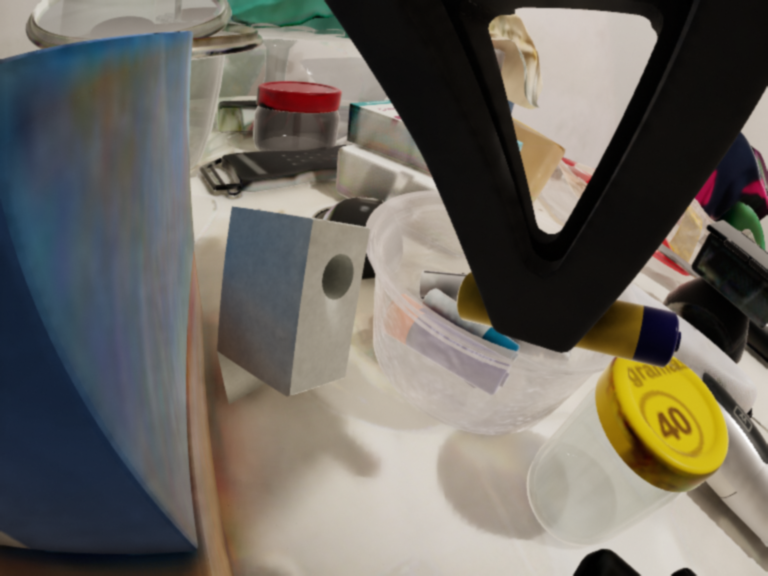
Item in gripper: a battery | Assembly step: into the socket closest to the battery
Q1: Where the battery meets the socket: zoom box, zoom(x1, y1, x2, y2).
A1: zoom(320, 60, 730, 470)
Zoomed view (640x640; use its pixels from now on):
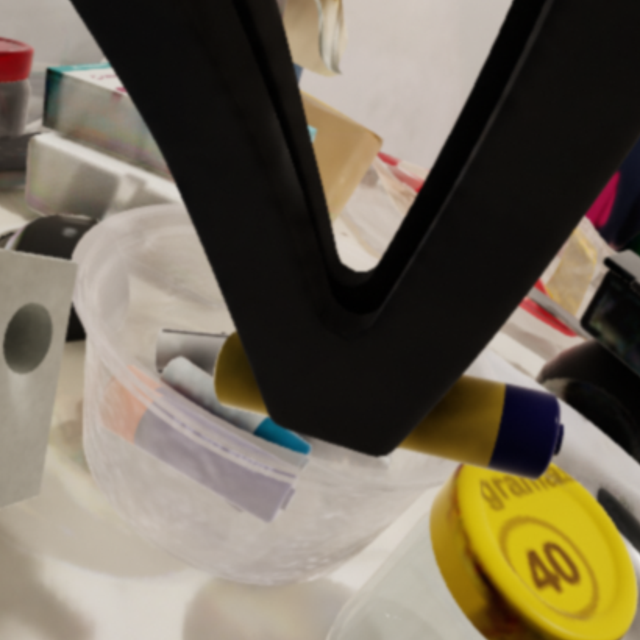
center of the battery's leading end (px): [227, 367]
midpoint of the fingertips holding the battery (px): [330, 409]
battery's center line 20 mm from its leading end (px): [380, 400]
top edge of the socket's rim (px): [38, 303]
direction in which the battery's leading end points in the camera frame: [-0.81, -0.19, 0.56]
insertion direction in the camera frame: [-0.81, -0.23, 0.53]
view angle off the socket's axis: 51 degrees
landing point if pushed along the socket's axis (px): [55, 321]
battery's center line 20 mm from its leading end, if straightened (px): [379, 408]
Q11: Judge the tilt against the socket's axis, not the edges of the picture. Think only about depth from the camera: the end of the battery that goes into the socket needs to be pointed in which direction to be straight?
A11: Toward the camera
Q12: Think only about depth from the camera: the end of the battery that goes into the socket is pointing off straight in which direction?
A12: Away from the camera
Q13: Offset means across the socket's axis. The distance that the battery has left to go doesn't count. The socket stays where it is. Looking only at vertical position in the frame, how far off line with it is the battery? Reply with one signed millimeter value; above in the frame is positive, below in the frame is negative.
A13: +3.4 mm
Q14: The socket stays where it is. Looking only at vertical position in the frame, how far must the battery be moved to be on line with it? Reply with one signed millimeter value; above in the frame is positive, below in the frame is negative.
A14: -3.4 mm
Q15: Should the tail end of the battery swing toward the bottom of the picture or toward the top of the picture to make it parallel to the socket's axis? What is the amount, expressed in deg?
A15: 3 degrees down
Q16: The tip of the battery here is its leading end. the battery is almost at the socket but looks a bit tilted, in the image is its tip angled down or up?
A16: its tip is angled down.
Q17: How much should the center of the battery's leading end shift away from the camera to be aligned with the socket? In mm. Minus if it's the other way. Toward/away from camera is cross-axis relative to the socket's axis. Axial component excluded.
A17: -5.0
